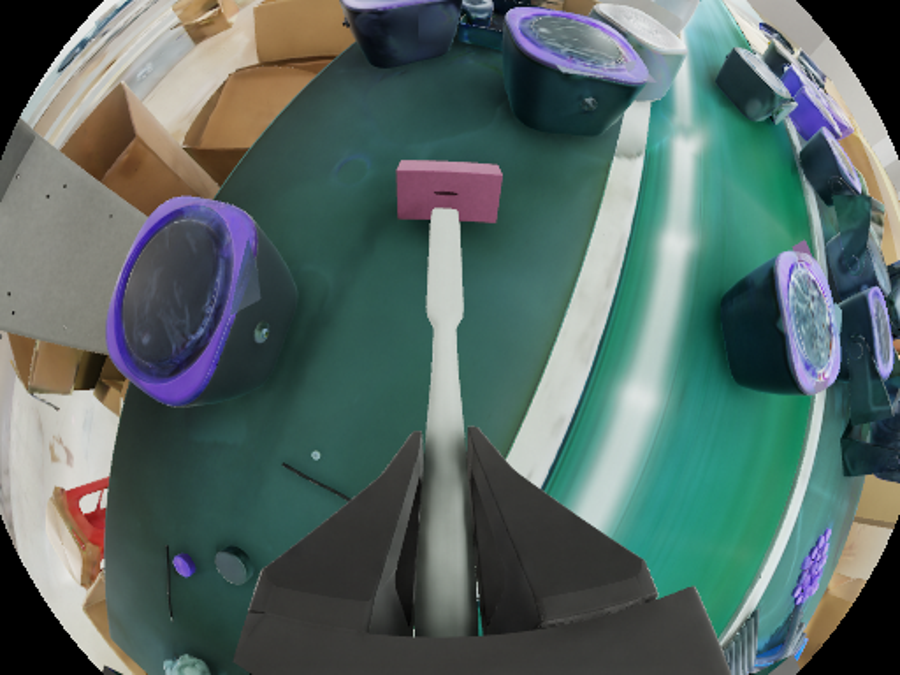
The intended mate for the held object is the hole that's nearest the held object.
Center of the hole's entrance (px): (445, 193)
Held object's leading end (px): (445, 209)
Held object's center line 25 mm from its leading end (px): (445, 229)
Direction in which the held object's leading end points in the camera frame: [-0.01, -0.78, 0.62]
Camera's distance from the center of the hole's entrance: 25.6 cm
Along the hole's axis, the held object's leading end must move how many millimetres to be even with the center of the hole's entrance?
Can't tell exactly from this far: about 24 to 51 mm. A closer look would settle it.
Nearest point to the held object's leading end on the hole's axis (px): (445, 211)
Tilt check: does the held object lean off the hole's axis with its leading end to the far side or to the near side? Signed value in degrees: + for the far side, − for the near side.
-5.5
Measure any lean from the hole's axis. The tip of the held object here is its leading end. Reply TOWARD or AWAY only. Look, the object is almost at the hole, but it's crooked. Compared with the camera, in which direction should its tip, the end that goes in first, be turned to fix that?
AWAY
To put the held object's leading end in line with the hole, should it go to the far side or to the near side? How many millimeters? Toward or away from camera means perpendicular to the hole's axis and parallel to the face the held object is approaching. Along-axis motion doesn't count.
Far side, 1.6 mm
